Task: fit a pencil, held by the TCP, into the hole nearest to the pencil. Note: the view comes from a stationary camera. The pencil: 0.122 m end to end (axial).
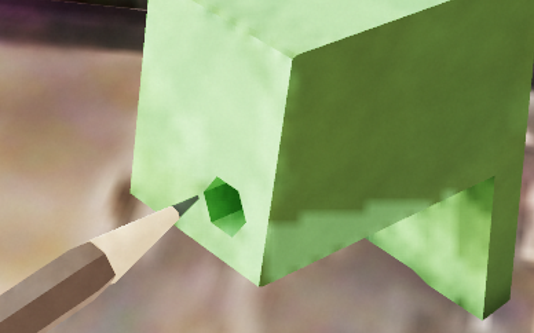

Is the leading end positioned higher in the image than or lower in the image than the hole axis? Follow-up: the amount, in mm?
higher, 2.5 mm

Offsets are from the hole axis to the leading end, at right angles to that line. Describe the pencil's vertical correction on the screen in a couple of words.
Move it down

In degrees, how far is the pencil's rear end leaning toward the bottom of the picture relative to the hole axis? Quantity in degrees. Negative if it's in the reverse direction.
+10

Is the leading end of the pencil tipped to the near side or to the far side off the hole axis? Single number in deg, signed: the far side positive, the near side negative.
-11

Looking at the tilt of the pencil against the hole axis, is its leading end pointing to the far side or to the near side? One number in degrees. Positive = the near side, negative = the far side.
+11

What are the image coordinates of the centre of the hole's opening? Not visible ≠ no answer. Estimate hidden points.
(224, 207)

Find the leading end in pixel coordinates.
(197, 197)

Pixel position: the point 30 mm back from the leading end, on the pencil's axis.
(8, 323)

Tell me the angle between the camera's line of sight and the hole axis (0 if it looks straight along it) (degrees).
53°

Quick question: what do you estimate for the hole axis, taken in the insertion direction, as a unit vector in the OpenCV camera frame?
[0.74, -0.26, 0.62]

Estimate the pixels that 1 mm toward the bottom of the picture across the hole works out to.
7.8

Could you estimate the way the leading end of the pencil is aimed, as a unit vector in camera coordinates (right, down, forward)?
[0.75, -0.47, 0.46]

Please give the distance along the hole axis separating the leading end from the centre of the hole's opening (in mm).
3.3 mm

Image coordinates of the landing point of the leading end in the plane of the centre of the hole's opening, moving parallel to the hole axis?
(216, 189)

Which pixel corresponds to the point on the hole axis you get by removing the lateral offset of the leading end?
(205, 215)

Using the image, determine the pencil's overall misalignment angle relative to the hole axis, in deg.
15°
